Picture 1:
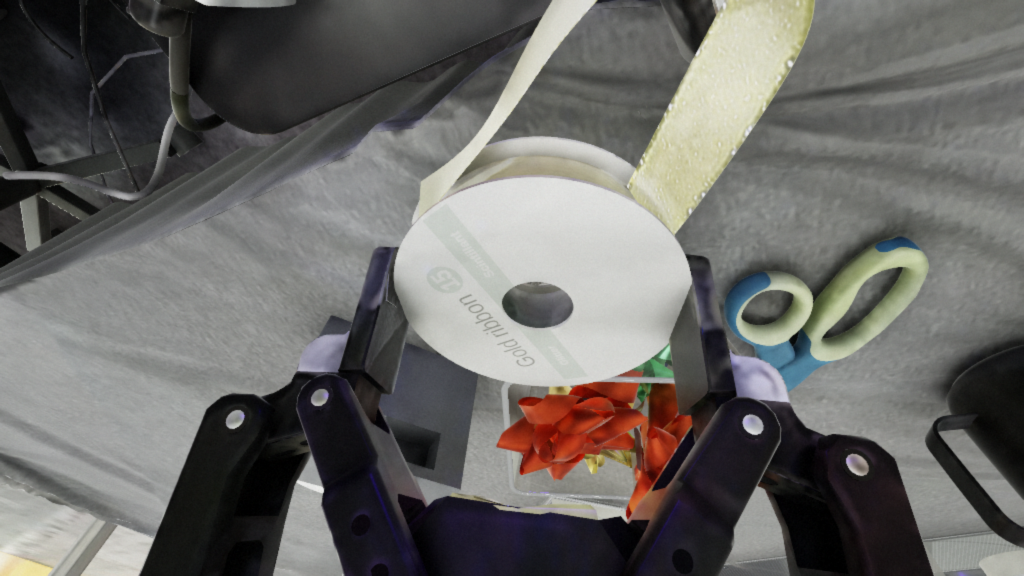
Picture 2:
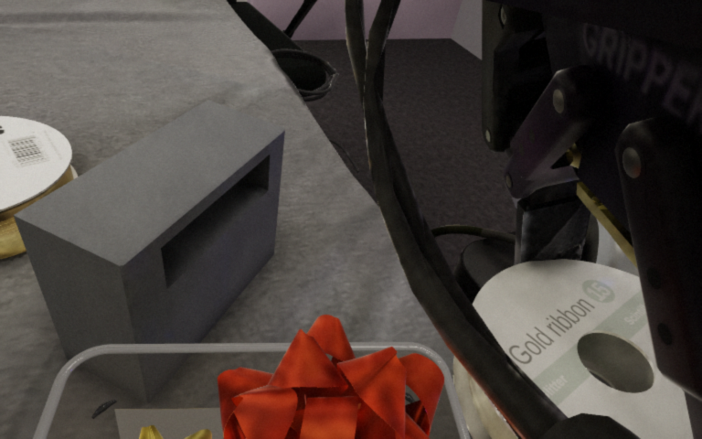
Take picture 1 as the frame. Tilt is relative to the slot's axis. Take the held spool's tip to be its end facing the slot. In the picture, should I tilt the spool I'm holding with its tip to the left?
Yes
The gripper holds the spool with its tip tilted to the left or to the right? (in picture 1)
The tip is tilted to the right.
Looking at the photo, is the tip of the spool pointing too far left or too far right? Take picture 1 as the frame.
It's pointing too far right.
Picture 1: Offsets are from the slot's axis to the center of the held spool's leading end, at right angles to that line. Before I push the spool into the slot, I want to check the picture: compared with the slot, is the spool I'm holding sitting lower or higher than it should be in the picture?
lower
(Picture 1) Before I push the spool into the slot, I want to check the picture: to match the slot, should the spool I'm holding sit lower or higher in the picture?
higher
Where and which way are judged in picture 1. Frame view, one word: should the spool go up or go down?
up
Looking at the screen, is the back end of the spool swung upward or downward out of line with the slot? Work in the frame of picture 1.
downward
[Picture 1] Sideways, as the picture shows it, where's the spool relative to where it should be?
Too far right
